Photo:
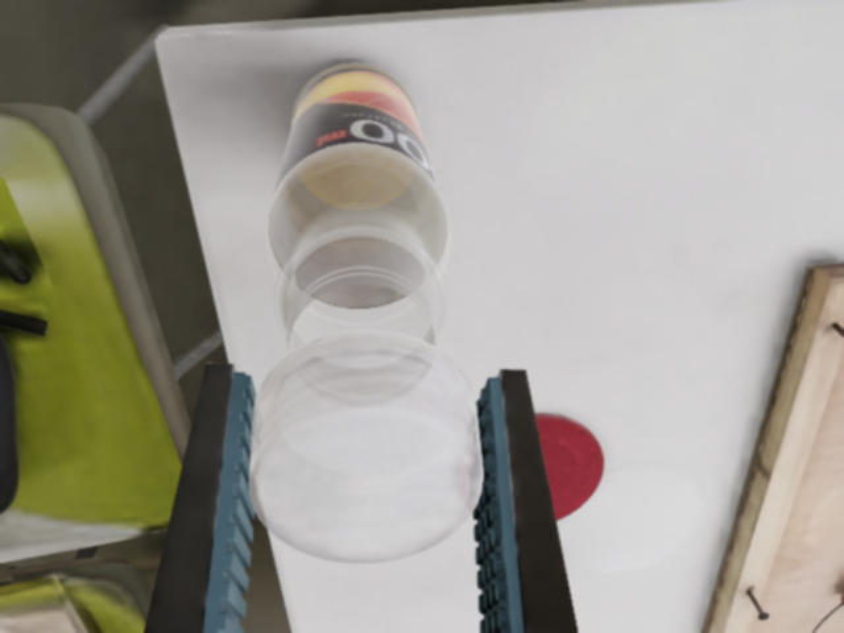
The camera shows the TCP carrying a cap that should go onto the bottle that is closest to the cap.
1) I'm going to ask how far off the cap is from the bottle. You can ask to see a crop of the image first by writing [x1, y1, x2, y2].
[130, 220, 460, 550]
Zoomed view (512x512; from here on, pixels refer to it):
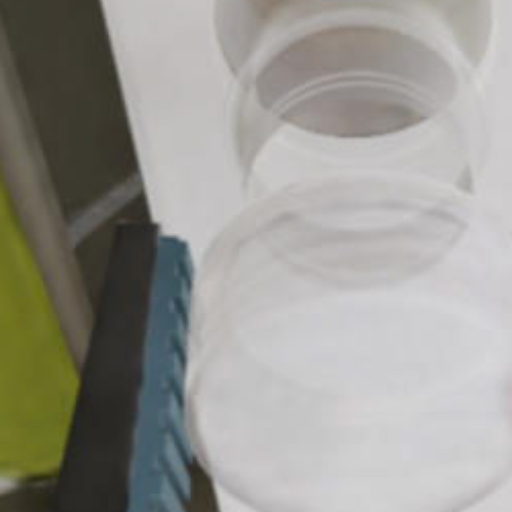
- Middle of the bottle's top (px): [360, 188]
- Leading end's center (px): [365, 300]
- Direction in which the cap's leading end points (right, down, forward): [-0.09, -0.58, 0.81]
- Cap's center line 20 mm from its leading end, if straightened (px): [367, 414]
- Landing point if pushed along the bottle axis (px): [363, 192]
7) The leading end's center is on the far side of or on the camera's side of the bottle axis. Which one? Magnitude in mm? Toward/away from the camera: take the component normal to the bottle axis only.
Far side, 0.6 mm
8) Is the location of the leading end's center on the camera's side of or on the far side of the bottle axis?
Far side
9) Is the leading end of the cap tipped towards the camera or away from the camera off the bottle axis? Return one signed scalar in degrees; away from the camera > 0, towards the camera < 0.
-5.1
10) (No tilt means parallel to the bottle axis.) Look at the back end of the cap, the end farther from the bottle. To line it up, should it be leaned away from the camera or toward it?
Toward it
